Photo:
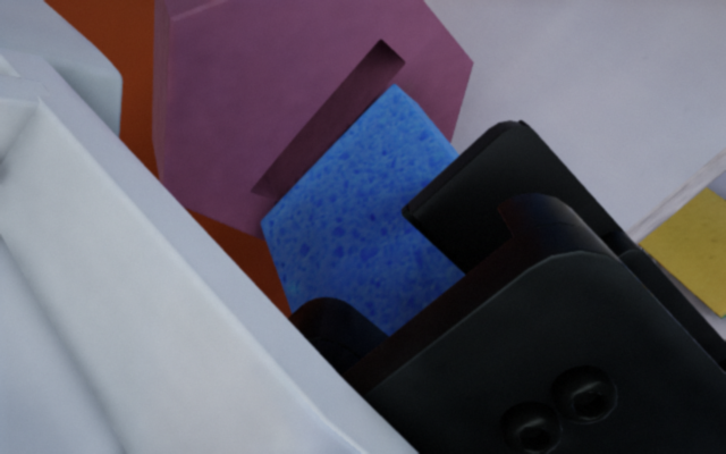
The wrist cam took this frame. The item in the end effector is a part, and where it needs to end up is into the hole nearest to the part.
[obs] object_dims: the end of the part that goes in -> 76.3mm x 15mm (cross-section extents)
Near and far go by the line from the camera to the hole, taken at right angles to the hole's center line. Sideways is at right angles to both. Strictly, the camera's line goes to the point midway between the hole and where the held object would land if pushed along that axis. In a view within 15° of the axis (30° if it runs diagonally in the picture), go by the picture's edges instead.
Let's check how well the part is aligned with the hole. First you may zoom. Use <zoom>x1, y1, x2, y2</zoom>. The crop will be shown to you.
<zoom>180, 0, 570, 390</zoom>
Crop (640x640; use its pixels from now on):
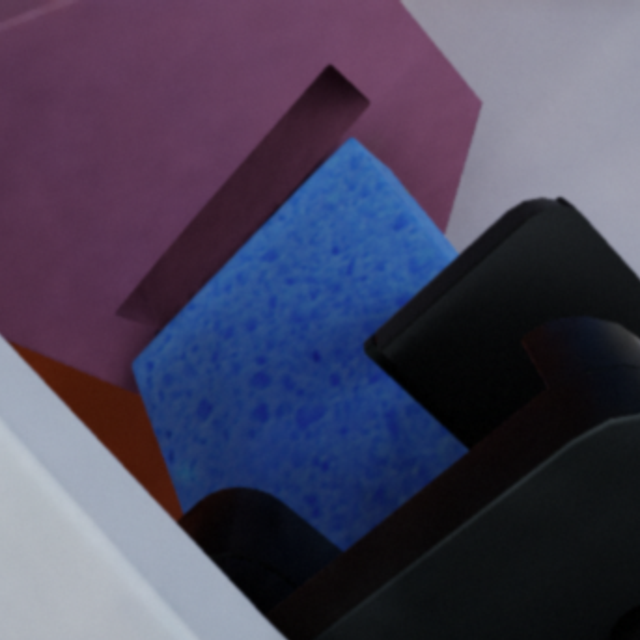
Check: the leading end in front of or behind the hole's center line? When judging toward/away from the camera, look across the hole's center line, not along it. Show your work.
Leading end at (251, 267), hole at (237, 210)
Gap along the axis ≈ 9.5 mm
Pushed straight in, it lands at (237, 246)
Its miss has a component of 29.5 px away from the viewer
Scale that way ≈ 3.38 px/mm
Offset = 29.5 / 3.38 = 8.7 mm
Answer: behind
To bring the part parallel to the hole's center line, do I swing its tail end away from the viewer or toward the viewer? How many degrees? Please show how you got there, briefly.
Leading end at (251, 267)
50 mm back along its center line: (332, 423)
If it were straight, that would be at (339, 411)
The difference has a component of 6.4 px away from the viewer
At about 3.12 px/mm, that's 6.4 / 3.12 = 2.1 mm
Its tail end leans asin(2.1 / 50) = 2° that way, so its leading end points toward the viewer
Answer: toward, 2 degrees
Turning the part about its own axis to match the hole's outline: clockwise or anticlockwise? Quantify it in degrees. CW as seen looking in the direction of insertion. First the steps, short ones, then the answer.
Across its leading end, its midline runs from (150, 370) to (365, 151)
Matched to the hole, that would run from (149, 370) to (366, 152)
So it's rolled about 1° anticlockwise
Answer: clockwise, 1 degree
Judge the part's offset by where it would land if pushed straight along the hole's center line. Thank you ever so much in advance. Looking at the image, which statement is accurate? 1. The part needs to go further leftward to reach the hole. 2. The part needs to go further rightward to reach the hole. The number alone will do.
2
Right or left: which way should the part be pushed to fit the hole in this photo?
It should be pushed to the right.
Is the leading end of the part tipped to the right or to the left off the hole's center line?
right
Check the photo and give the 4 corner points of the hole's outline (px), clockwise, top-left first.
(330, 61), (371, 103), (161, 335), (112, 310)
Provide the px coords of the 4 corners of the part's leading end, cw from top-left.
(347, 132), (385, 166), (173, 378), (128, 360)
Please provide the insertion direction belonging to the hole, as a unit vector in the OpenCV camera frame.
[-0.38, -0.64, 0.66]
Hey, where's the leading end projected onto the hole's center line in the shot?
(251, 232)
